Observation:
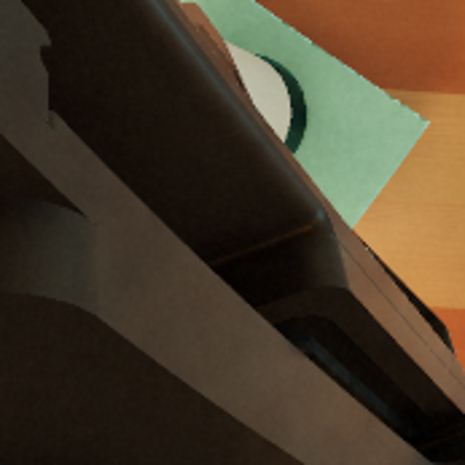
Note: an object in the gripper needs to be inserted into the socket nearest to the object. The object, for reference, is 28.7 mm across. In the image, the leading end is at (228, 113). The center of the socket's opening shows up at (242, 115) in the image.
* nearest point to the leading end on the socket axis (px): (240, 115)
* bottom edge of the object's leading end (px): (226, 177)
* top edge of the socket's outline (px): (242, 52)
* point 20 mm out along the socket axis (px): (237, 115)

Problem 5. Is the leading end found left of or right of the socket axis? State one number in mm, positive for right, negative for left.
-3

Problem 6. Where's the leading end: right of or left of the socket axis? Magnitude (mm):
left, 3 mm
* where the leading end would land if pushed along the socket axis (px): (230, 113)

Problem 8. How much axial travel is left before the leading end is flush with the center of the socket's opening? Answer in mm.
Unclear when looking along the axis: about 3 to 27 mm. A look from the side would help.
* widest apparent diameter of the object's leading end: 128 px
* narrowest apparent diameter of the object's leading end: 122 px
